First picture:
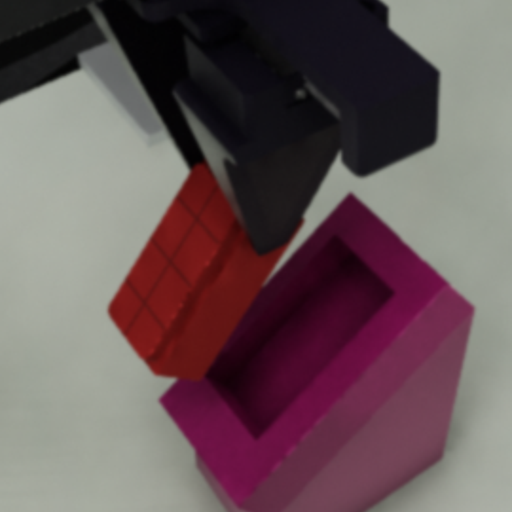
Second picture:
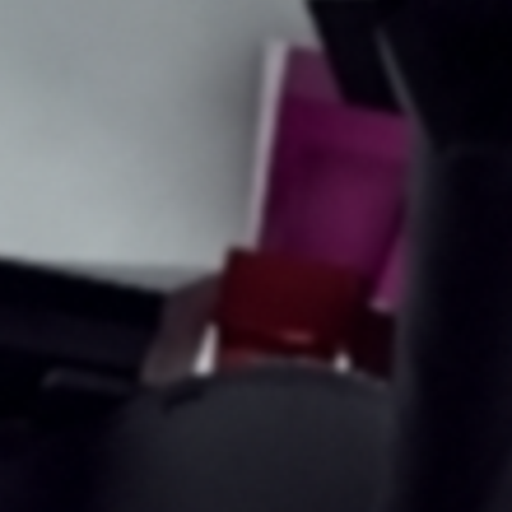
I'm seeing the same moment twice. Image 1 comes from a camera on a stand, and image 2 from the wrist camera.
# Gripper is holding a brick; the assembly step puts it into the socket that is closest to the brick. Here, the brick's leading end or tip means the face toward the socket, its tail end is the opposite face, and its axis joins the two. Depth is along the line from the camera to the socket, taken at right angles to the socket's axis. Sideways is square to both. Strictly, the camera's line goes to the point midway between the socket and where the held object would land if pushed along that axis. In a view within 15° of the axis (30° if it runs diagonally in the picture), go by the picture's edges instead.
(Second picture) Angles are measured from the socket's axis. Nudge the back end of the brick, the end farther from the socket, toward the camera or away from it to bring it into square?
Toward the camera
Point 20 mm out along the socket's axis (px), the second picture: [335, 286]
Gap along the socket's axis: 31.0 mm
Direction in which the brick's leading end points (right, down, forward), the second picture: [0.13, -0.92, 0.38]
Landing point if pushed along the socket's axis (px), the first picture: [275, 306]
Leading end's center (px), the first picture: [225, 273]
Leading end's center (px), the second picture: [280, 305]

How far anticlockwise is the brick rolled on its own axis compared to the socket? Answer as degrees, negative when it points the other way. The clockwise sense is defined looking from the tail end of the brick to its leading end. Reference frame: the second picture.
-1
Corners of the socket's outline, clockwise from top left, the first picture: [335, 233], [394, 292], [256, 441], [204, 375]
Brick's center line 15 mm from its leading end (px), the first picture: [191, 265]

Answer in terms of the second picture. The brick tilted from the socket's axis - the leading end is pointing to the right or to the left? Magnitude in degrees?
1° right
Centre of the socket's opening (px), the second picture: [340, 235]
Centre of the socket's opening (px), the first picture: [296, 335]
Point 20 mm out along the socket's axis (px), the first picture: [265, 315]

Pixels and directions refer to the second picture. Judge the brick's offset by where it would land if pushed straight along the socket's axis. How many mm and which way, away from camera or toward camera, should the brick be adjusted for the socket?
2.3 mm away from the camera.

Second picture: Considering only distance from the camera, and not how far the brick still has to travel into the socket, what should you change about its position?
Move it farther from the camera
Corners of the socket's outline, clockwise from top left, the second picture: [300, 140], [425, 164], [371, 309], [272, 292]
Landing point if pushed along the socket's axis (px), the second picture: [293, 223]
